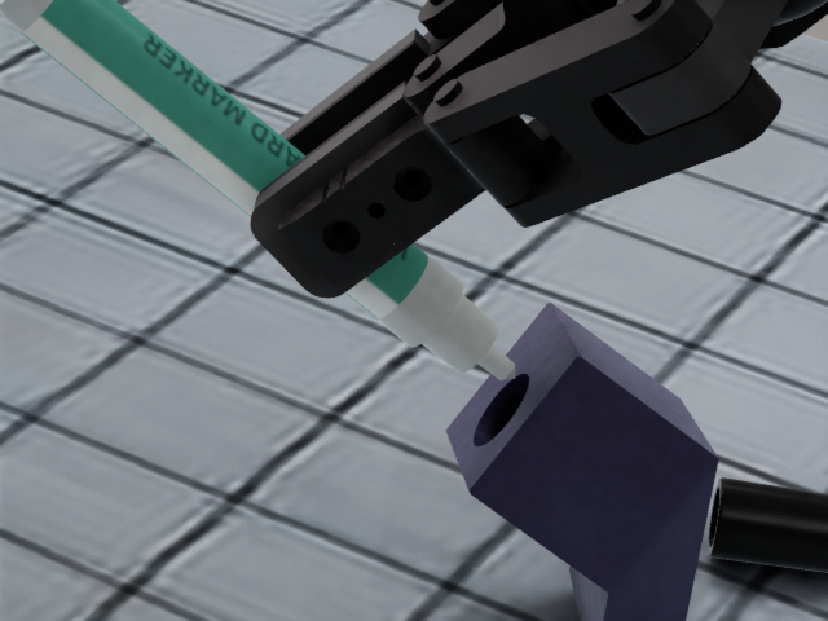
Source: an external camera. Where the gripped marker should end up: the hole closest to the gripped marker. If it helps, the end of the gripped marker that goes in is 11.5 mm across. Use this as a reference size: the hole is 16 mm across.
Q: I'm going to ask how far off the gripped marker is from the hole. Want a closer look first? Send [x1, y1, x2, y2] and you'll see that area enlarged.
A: [320, 190, 630, 500]
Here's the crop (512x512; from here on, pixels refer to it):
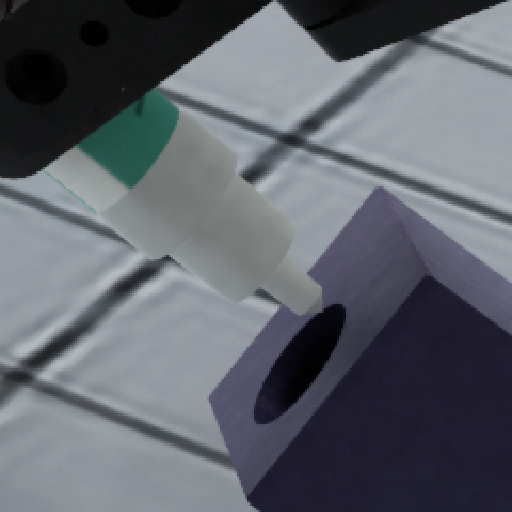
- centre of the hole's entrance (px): [299, 364]
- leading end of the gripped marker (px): [323, 311]
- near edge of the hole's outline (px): [316, 377]
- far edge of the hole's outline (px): [282, 351]
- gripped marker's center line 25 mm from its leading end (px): [151, 172]
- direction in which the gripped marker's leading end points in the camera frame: [0.75, 0.60, 0.27]
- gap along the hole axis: 2.3 mm
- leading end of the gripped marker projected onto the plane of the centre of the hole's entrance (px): [339, 323]

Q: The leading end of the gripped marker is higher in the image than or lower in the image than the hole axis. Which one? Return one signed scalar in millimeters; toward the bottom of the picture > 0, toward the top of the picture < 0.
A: -6.1

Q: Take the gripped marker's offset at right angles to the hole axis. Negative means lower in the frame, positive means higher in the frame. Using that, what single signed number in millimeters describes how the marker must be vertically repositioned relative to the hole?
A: -6.1 mm

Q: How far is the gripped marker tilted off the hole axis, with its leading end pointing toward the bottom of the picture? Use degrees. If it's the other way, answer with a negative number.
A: +3

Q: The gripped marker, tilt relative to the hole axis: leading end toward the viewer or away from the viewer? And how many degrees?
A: away, 1 degree

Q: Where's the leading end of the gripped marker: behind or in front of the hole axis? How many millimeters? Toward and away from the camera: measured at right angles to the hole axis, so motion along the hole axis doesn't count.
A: in front, 3.1 mm
